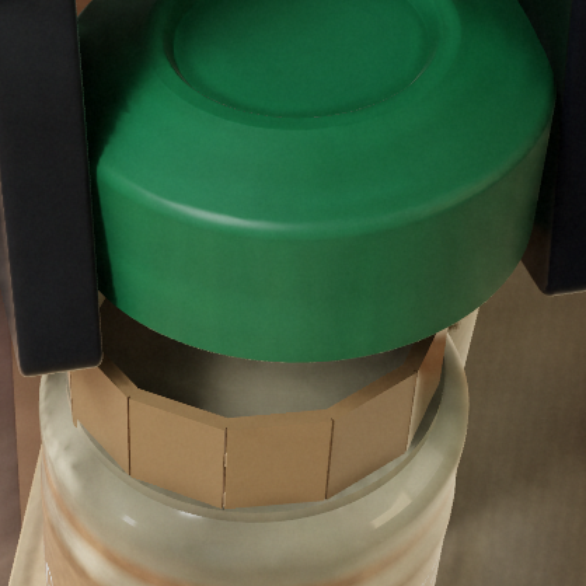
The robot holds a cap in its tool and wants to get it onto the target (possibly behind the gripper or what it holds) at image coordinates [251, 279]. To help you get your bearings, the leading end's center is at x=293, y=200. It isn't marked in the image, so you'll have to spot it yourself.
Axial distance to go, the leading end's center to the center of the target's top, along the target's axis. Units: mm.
8.0 mm
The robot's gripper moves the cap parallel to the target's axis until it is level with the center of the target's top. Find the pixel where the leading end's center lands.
x=289, y=262
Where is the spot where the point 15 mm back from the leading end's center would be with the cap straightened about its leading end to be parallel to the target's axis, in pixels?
x=302, y=73
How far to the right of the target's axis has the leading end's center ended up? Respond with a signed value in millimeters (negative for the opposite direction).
3.3
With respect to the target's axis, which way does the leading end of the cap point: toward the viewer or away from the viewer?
Toward
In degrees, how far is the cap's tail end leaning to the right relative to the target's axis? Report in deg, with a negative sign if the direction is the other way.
-1
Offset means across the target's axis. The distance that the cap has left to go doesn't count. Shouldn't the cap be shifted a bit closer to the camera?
Yes
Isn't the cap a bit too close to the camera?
No
